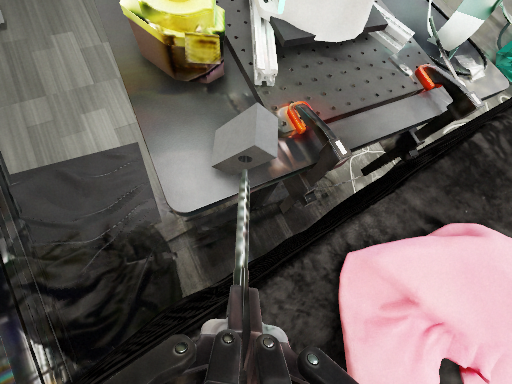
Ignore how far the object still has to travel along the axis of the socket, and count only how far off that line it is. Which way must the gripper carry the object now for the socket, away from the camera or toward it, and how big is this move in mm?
Toward the camera, 3.6 mm.

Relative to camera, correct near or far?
Near

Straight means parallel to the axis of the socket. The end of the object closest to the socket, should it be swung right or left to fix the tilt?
It should be swung right.

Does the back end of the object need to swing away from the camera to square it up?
Yes

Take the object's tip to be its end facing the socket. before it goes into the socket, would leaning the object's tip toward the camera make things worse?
no

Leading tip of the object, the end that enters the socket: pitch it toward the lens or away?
Toward the lens
